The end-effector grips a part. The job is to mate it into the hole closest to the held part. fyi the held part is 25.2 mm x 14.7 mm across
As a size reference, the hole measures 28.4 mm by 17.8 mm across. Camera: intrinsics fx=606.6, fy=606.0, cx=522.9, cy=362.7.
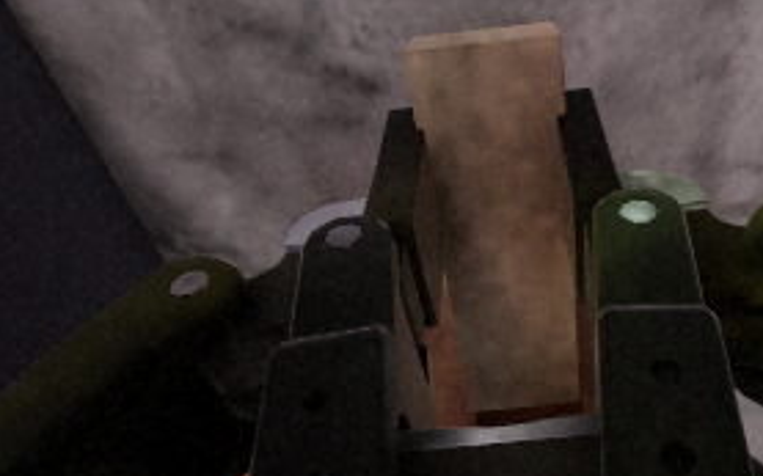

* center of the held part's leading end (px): (524,388)
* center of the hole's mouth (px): (527,403)
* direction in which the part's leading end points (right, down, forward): [0.09, 0.80, 0.59]
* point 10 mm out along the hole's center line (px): (524,377)
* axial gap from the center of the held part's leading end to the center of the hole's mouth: 3.8 mm
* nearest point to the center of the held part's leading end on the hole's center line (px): (525,393)
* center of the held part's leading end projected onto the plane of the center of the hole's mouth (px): (525,397)

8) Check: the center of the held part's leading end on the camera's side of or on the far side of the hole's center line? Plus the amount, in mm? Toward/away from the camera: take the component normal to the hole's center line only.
far side, 1.7 mm

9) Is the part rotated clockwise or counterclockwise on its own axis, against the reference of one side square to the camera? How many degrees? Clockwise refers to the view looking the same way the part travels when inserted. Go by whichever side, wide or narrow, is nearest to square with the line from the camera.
clockwise, 2°

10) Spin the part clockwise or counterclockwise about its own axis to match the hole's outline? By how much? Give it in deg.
clockwise, 4°

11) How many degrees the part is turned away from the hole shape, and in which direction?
4° counterclockwise

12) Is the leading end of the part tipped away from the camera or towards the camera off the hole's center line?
towards
